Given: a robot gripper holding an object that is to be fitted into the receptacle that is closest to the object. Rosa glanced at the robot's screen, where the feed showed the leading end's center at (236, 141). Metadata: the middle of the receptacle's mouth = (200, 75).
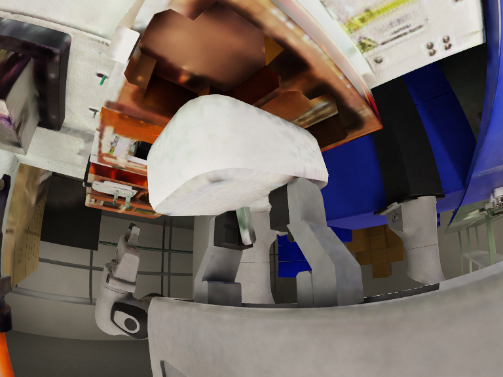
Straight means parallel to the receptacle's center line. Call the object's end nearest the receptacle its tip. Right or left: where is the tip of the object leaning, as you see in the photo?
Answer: left
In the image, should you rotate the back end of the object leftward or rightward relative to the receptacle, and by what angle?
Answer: Leftward, 12°
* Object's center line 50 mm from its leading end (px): (258, 243)
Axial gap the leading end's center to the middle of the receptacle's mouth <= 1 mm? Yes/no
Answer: No
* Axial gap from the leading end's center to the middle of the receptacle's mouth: 44.9 mm
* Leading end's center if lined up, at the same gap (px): (190, 139)
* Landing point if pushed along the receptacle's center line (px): (238, 78)
